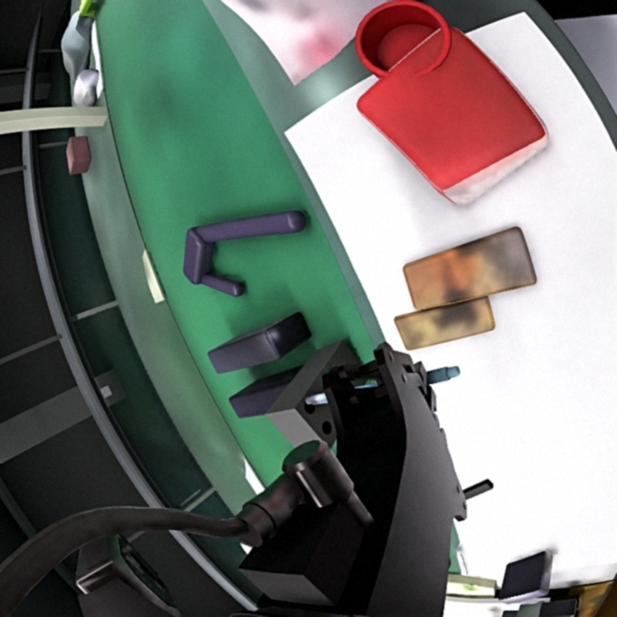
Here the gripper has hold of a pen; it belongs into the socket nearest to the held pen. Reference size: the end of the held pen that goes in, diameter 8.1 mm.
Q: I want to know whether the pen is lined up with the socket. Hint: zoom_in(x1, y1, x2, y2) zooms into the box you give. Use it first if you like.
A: zoom_in(250, 340, 350, 440)
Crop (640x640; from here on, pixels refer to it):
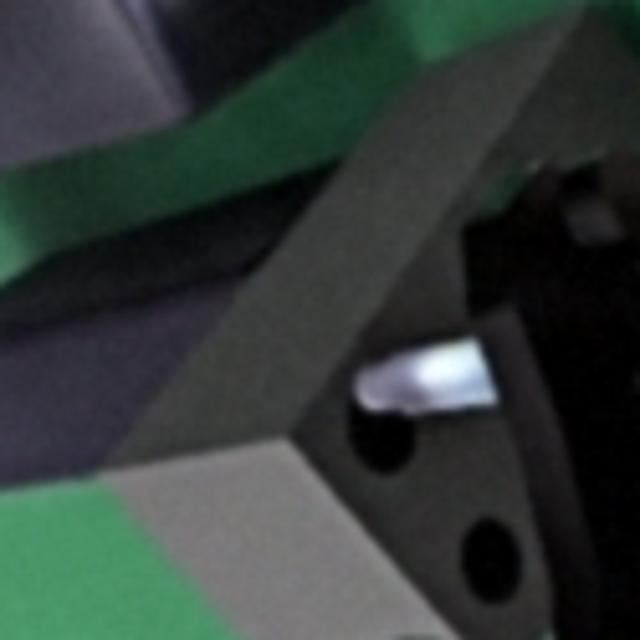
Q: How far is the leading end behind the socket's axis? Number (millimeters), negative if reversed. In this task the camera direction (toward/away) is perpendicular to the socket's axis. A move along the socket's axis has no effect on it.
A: -4
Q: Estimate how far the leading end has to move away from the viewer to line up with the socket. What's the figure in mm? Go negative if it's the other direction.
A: 4
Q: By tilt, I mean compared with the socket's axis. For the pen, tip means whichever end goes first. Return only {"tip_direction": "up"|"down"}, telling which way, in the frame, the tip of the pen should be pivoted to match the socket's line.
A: {"tip_direction": "down"}
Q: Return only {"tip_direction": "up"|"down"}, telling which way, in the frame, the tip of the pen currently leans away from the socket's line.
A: {"tip_direction": "up"}
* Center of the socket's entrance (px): [382, 429]
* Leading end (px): [372, 387]
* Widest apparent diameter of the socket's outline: 92 px
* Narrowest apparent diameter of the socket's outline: 66 px
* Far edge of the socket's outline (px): [414, 422]
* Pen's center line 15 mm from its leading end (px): [447, 375]
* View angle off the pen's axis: 39 degrees
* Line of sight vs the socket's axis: 44 degrees
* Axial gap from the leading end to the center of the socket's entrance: 4 mm
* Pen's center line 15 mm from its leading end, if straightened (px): [453, 368]
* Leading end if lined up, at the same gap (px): [404, 424]
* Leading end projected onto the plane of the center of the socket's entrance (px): [350, 392]
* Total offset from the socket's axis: 7 mm
